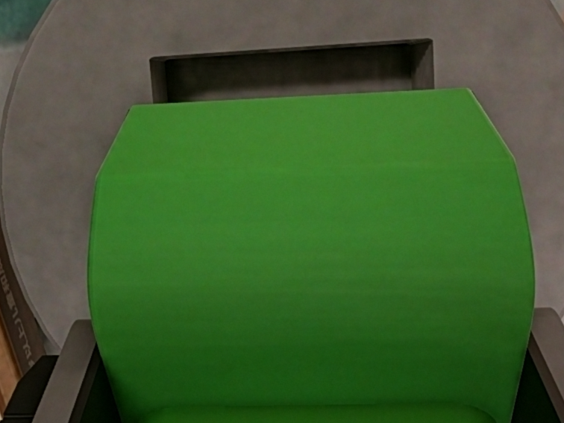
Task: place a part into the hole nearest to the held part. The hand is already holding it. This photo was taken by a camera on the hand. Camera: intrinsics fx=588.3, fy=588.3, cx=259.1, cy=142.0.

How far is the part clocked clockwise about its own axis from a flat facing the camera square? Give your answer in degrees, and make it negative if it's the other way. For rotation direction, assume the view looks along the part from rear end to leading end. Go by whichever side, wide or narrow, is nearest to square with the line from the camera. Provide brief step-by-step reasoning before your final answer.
Across its leading end, its midline runs from (157, 236) to (455, 226)
Square to the camera, that would run from (156, 236) to (455, 226)
So it's rolled about 0°
So: 0
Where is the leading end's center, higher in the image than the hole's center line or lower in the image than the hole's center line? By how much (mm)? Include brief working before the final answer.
Leading end at (303, 231), hole at (298, 188)
Gap along the axis ≈ 15.3 mm
Pushed straight in, it lands at (299, 214)
Its miss has a component of 26.2 px down in the image
Scale that way ≈ 4.21 px/mm
Offset = 26.2 / 4.21 = 6.2 mm
So: 6.2 mm lower
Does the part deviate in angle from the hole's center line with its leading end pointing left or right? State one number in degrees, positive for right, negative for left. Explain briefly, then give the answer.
Leading end at (303, 231)
30 mm back along its center line: (308, 346)
If it were straight, that would be at (316, 281)
The difference has a component of 6.1 px left
At about 6.21 px/mm, that's 6.1 / 6.21 = 1.0 mm
Its rear end leans asin(1.0 / 30) = 2° that way, so its leading end points right
So: 2
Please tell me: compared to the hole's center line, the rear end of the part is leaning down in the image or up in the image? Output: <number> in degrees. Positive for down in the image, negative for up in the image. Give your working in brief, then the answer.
Leading end at (303, 231)
30 mm back along its center line: (308, 346)
If it were straight, that would be at (316, 281)
The difference has a component of 71.8 px down in the image
At about 5.97 px/mm, that's 71.8 / 5.97 = 12.0 mm
Its rear end leans asin(12.0 / 30) = 24° that way, so its leading end points up in the image
So: 24
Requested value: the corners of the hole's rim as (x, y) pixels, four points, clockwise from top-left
(148, 57), (432, 37), (442, 313), (172, 330)
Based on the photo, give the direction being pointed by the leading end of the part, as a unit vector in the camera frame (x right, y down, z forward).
[0.04, -0.50, 0.86]
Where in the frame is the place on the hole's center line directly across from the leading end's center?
(303, 202)
